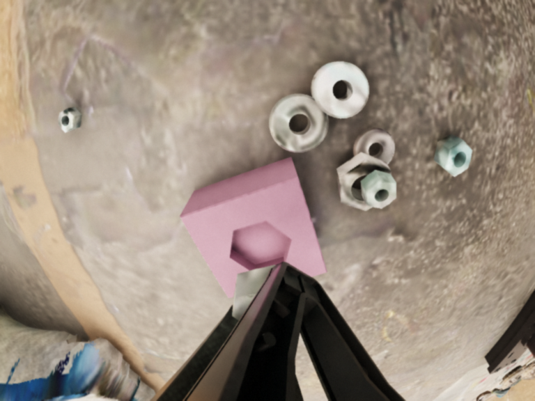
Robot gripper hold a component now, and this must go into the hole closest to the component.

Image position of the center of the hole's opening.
(259, 249)

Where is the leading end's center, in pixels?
(267, 287)

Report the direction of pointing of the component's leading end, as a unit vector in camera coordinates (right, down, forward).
[-0.01, -0.54, 0.84]

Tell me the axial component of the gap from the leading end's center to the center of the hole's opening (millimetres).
24 mm

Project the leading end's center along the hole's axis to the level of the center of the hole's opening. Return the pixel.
(266, 242)

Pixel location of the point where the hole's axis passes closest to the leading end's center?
(259, 294)

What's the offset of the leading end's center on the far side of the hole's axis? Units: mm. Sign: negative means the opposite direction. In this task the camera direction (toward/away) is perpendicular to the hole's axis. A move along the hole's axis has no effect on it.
-3

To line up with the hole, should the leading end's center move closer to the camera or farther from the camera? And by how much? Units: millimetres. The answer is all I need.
farther, 3 mm

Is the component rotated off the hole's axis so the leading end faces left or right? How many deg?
0°

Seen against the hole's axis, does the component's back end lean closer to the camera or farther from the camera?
farther

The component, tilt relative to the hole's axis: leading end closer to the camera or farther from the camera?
closer
